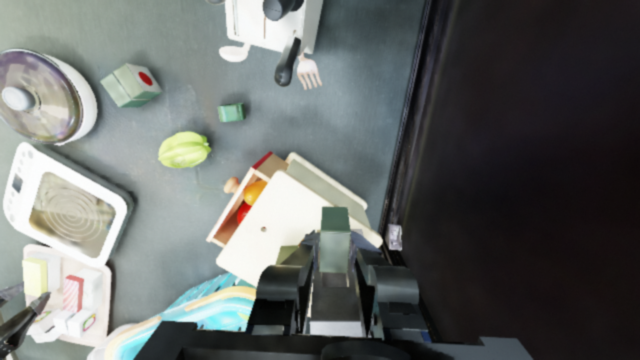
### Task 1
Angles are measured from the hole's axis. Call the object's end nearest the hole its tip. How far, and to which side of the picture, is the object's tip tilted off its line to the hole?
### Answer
3° to the left
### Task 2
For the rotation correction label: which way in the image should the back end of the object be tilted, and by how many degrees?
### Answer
Left, 3°
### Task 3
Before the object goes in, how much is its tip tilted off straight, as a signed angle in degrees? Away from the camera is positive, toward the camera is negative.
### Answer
+4°
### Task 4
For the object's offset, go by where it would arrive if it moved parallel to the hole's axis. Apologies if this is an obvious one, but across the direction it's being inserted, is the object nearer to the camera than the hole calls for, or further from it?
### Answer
nearer
